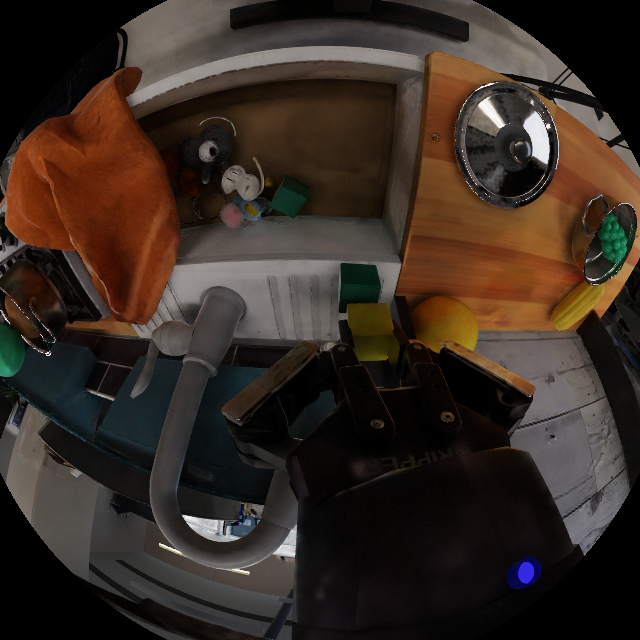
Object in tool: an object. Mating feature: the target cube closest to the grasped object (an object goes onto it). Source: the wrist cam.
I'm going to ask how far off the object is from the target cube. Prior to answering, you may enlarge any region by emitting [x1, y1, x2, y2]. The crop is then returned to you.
[300, 270, 400, 370]
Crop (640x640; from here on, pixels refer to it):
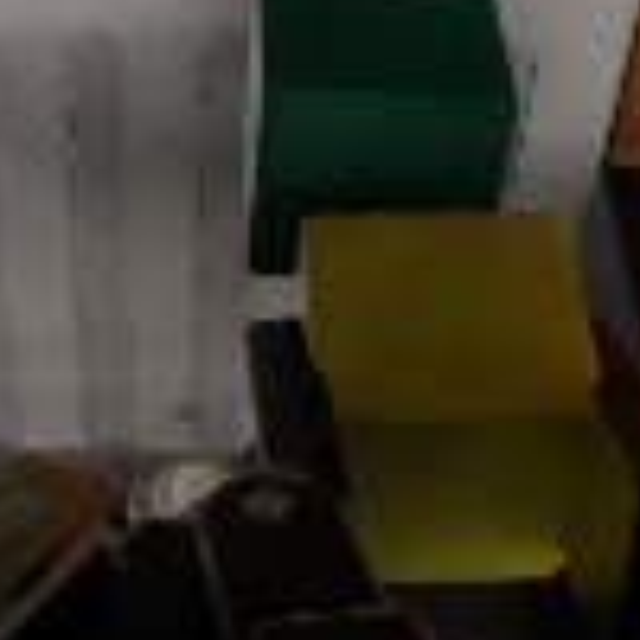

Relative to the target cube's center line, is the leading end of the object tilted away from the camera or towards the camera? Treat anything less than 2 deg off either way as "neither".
neither

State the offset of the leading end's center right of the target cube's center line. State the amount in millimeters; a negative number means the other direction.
3.3

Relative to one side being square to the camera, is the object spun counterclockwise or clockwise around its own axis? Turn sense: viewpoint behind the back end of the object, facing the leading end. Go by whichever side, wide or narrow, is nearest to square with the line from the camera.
Clockwise

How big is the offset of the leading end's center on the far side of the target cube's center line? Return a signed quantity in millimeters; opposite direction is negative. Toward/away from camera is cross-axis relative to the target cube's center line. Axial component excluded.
6.3

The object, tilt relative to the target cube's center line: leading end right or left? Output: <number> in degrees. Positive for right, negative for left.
-2
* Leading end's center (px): (420, 300)
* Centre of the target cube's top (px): (380, 200)
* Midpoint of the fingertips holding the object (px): (427, 386)
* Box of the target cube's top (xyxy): [246, 96, 526, 291]
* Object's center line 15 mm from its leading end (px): (435, 402)
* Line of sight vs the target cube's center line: 43 deg
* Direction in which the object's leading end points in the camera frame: [0.01, -0.74, 0.67]
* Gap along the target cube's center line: 10.8 mm
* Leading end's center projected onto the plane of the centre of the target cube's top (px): (412, 235)
